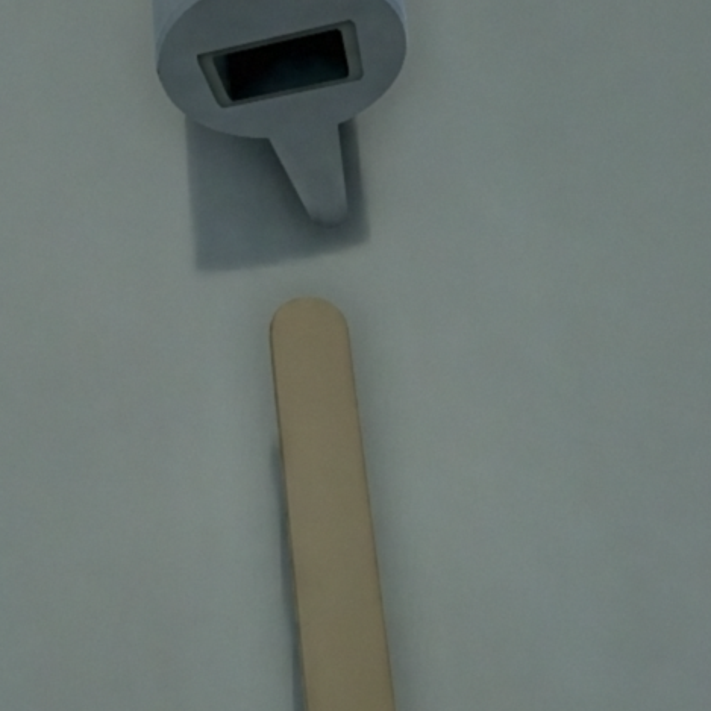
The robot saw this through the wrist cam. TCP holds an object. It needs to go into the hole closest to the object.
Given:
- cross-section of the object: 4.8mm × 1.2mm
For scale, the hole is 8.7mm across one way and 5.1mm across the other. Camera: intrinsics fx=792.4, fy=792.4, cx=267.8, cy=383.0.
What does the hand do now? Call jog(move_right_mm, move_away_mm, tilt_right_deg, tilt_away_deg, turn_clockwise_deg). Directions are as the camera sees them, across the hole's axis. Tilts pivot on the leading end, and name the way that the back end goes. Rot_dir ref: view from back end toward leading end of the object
jog(0.1, 0.1, 0, 0, -16)
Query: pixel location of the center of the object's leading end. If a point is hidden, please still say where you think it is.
(304, 299)
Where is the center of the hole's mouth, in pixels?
(282, 67)
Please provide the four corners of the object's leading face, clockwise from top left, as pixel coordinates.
(268, 298), (342, 293), (339, 301), (267, 305)
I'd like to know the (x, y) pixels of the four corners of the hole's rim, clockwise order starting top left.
(210, 56), (341, 27), (350, 76), (230, 102)
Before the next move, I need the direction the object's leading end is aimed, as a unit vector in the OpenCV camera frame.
[-0.09, -0.96, 0.27]
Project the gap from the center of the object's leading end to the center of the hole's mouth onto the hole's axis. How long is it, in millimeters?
17 mm
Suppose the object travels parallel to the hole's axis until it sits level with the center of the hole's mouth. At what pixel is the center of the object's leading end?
(280, 66)
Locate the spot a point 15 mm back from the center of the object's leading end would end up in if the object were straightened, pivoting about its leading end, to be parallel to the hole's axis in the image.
(330, 544)
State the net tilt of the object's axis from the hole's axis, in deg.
0
